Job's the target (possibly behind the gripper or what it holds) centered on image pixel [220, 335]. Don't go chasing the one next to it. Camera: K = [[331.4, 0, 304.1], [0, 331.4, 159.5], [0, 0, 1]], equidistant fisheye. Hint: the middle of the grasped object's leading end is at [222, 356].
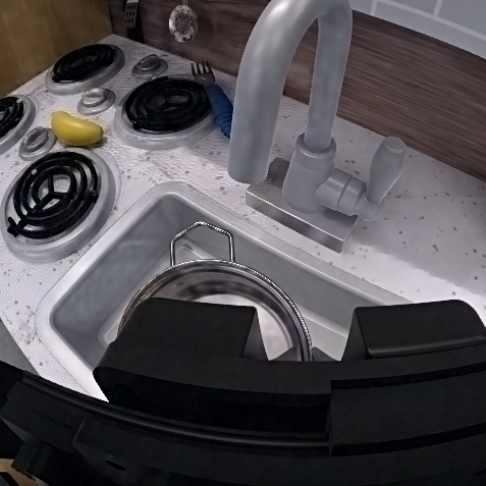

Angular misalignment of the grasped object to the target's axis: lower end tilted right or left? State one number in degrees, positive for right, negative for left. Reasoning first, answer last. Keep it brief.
Lower end at [222, 356]
10 mm back along its center line: [217, 356]
If it were straight, that would be at [219, 353]
The difference has a component of 2.1 px left
At about 1.88 px/mm, that's 2.1 / 1.88 = 1.1 mm
Its upper end leans asin(1.1 / 10) = 6° that way, so its lower end points right
So: +6

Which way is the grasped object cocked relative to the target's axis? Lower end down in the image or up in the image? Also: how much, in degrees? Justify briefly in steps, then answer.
Lower end at [222, 356]
10 mm back along its center line: [217, 356]
If it were straight, that would be at [219, 353]
The difference has a component of 3.6 px down in the image
At about 1.77 px/mm, that's 3.6 / 1.77 = 2.0 mm
Its upper end leans asin(2.0 / 10) = 12° that way, so its lower end points up in the image
So: Up, 12°

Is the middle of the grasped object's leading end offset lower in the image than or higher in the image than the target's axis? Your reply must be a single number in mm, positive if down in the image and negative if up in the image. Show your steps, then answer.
Lower end at [222, 356], target at [220, 335]
Gap along the axis ≈ 37.3 mm
Pushed straight in, it lands at [228, 366]
Its miss has a component of 30.3 px down in the image
Scale that way ≈ 1.4 px/mm
Offset = 30.3 / 1.4 = 21.6 mm
So: +21.6

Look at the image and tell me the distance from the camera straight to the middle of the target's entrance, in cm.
23.7 cm

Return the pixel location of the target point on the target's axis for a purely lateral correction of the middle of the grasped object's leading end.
[213, 319]
